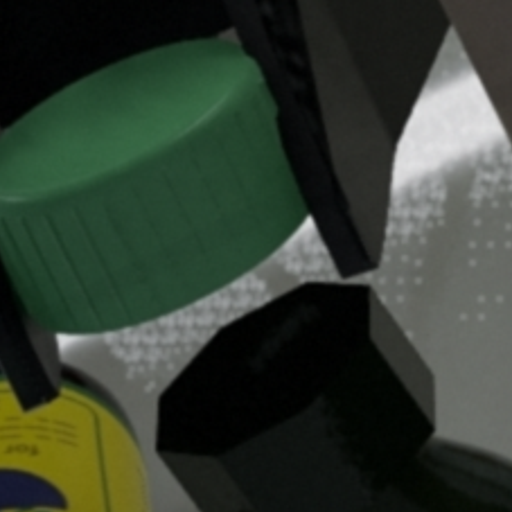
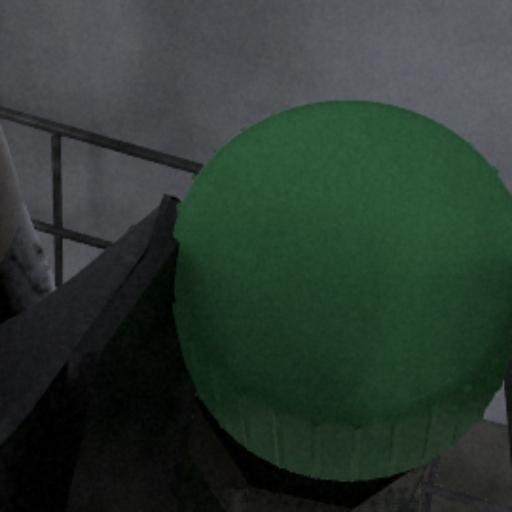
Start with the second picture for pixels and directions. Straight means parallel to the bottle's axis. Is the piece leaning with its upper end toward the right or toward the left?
Its upper end is leaning toward the left.
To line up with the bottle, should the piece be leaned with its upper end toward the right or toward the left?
Its upper end should be leaned toward the right.
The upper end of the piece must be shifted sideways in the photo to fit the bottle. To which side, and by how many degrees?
Right, 5.9°
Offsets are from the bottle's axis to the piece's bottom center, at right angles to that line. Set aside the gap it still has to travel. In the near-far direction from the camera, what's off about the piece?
It's too near the camera.
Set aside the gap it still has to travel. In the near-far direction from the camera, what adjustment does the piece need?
Move it farther from the camera.
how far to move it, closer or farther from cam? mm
farther, 1 mm
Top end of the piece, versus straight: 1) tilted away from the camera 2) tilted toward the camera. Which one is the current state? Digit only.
2
